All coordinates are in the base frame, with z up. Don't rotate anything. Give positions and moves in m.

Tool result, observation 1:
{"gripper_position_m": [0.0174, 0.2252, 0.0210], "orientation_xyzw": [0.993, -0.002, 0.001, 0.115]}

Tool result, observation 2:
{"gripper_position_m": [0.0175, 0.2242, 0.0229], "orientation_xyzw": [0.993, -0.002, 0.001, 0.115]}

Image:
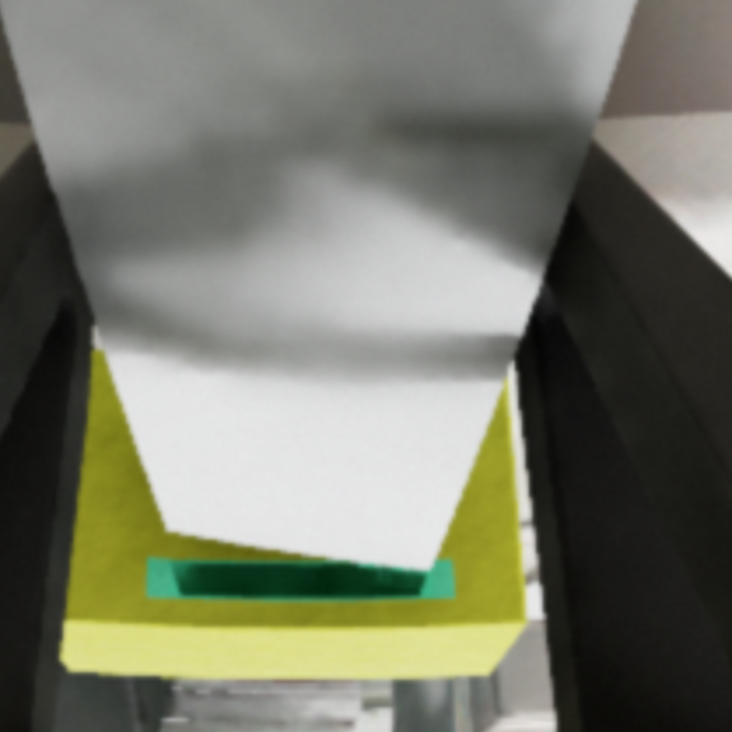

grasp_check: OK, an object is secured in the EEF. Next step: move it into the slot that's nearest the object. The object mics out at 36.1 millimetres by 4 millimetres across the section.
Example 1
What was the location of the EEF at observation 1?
[0.0174, 0.2252, 0.0210]
